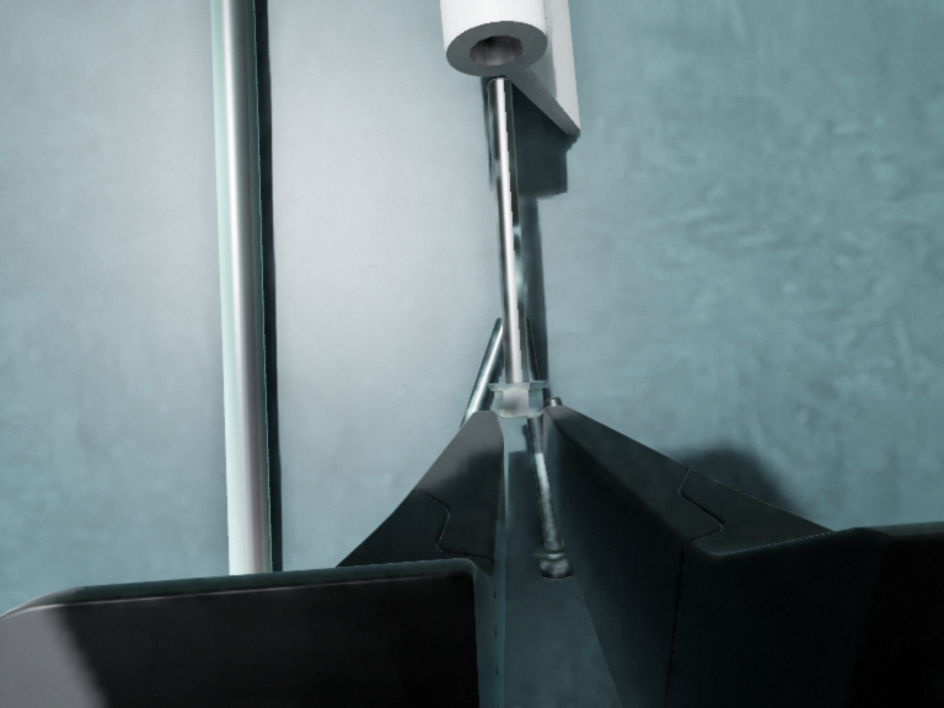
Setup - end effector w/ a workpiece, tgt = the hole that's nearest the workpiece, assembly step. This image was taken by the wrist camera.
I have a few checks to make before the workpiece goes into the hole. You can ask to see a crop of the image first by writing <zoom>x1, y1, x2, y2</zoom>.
<zoom>350, 0, 600, 250</zoom>
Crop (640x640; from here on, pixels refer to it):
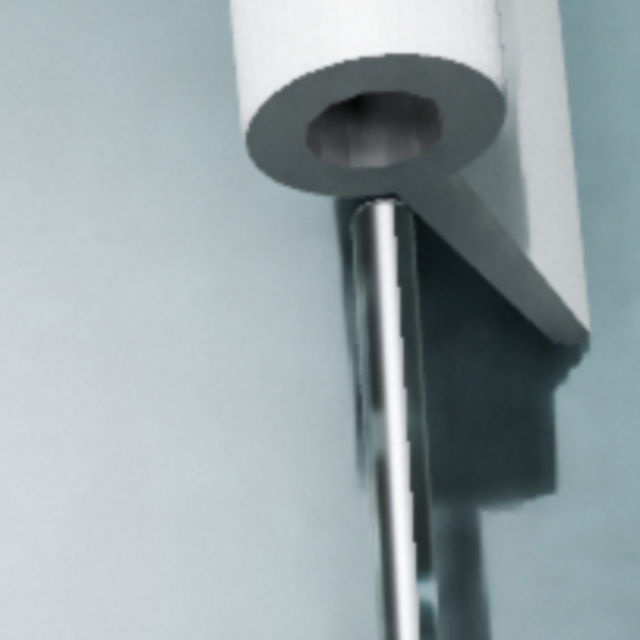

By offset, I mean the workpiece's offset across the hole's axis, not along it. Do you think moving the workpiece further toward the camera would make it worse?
No

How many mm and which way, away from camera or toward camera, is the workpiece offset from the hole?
3.2 mm away from the camera.

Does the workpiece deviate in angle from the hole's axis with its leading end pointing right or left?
right

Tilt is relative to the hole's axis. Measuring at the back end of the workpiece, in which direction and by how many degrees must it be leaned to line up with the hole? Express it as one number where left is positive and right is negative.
-2°
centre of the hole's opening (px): (375, 131)
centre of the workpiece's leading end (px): (381, 211)
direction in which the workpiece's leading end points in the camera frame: [-0.06, -1.00, 0.03]

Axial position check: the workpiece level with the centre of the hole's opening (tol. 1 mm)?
no
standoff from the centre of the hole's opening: 4.0 mm
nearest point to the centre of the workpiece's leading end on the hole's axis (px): (380, 188)
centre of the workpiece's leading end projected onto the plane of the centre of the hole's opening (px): (376, 155)
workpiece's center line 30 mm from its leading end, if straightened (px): (421, 631)
